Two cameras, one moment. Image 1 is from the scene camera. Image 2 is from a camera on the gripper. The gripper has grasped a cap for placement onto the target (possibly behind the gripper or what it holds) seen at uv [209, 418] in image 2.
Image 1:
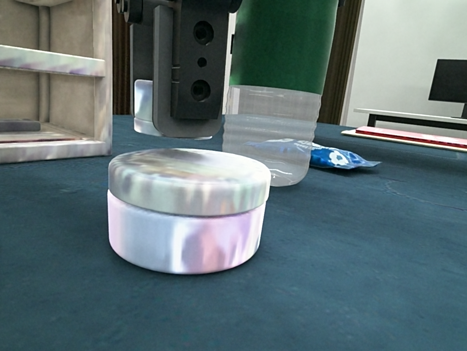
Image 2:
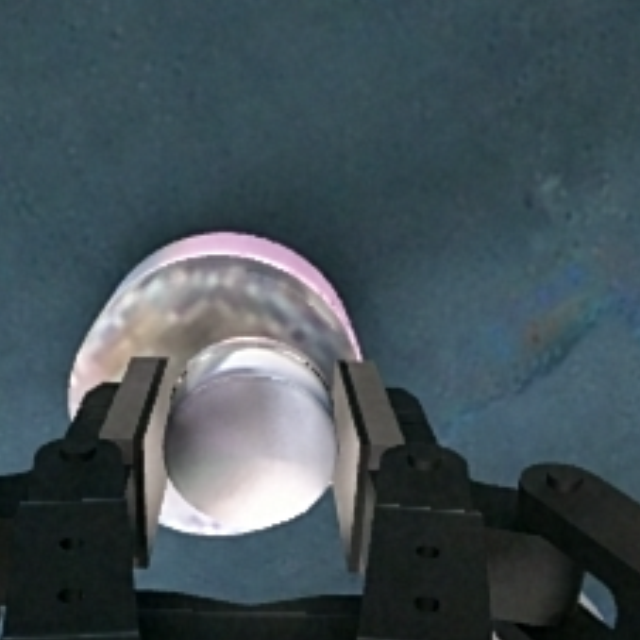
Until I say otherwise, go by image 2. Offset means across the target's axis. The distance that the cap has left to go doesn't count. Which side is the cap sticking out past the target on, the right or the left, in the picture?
right
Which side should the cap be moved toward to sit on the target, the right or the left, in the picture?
left
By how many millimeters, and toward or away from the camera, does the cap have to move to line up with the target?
7 mm away from the camera.
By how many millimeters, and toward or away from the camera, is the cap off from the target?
7 mm toward the camera.
